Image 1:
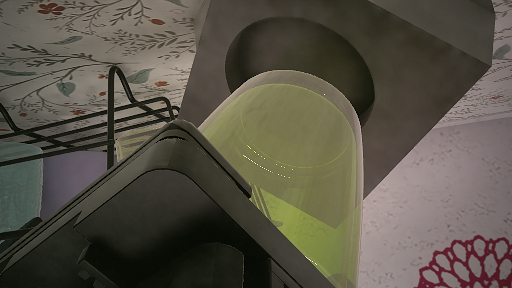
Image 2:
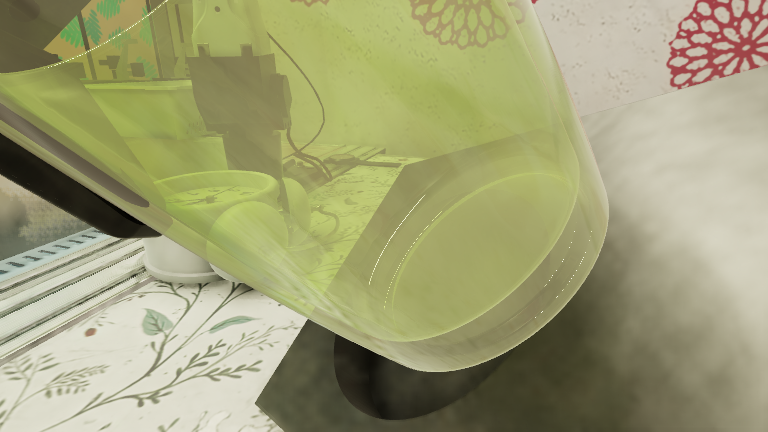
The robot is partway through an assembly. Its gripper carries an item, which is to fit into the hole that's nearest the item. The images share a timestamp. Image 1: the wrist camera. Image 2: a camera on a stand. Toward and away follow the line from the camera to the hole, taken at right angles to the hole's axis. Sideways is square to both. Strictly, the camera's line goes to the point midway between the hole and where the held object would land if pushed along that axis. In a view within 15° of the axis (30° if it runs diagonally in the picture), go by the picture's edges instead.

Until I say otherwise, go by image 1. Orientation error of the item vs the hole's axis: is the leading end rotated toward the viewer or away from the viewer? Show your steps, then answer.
If it were straight, the item would be seen about 45° from end-on
It's seen about 41° from end-on
Its tail end leans 45 - 41 = 4° toward the viewer, so its leading end points away from the viewer
So: Away

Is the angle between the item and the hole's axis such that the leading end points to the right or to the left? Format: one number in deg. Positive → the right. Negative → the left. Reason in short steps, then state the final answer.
Leading end at (294, 124)
50 mm back along its center line: (262, 203)
If it were straight, that would be at (254, 204)
The difference has a component of 6.5 px to the right
At about 2.55 px/mm, that's 6.5 / 2.55 = 2.5 mm
Its tail end leans asin(2.5 / 50) = 3° that way, so its leading end points to the left
So: -3

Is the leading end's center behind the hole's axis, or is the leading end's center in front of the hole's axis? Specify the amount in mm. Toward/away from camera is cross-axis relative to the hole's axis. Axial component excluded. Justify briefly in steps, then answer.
Image 1: leading end at (294, 124), hole at (296, 87)
Image 2: leading end at (477, 255), hole at (425, 286)
Let g be the gap along the axis, d the offset away from image 1's camera, and s the offset to the right in image 1
s ≈ 7.2 mm
In image 1 it looks 15.4 mm out along the axis: 0.65 g + 0.76 d - 0.02 s = 15.4
In image 2 it looks -4.3 mm out along the axis: 0.81 g - 0.53 d + 0.25 s = -4.3
Solving: g = 3.8 mm, d = 17.2 mm
So: Behind, 17.2 mm

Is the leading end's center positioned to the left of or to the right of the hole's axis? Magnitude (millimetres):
Right, 7.2 mm
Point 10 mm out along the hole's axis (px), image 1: (288, 101)
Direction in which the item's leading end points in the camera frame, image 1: [0.31, -0.64, 0.70]
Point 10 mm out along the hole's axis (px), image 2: (402, 265)
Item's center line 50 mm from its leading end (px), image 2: (328, 95)
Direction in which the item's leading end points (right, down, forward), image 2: [0.67, 0.66, 0.35]
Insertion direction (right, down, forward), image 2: [0.66, 0.63, 0.42]
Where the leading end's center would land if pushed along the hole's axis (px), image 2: (486, 264)
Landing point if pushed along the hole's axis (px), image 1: (297, 119)

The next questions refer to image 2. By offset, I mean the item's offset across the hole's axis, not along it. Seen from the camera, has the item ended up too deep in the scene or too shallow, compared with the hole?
Too shallow

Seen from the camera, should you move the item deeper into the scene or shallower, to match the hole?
Deeper
